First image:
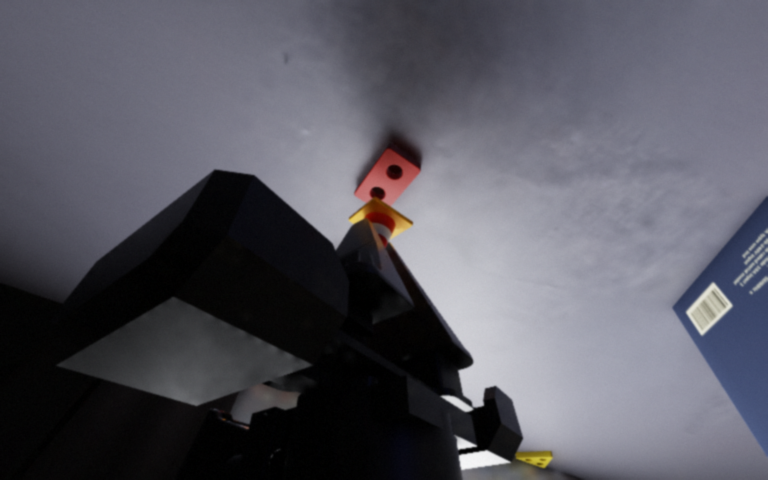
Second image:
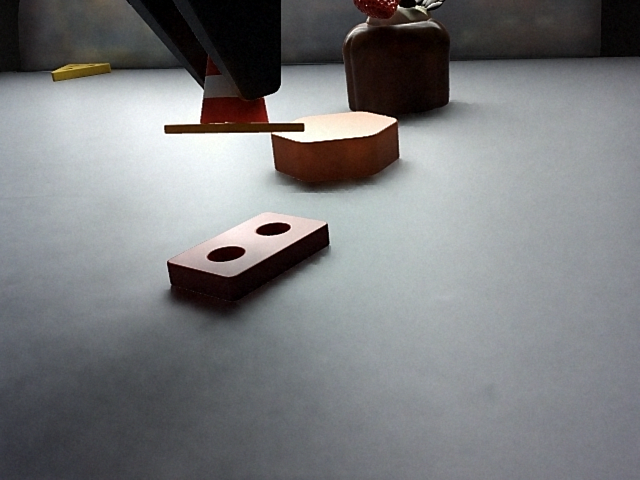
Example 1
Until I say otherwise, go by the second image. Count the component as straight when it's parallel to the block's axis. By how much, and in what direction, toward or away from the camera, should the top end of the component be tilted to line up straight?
12° toward the camera

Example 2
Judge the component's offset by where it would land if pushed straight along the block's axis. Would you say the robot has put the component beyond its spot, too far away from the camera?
Yes

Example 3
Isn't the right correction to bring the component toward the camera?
Yes

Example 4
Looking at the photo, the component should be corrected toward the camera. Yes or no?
Yes

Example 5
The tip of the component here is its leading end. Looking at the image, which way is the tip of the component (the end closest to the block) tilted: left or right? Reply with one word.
left

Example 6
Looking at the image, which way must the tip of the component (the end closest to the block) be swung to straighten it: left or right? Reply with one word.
right
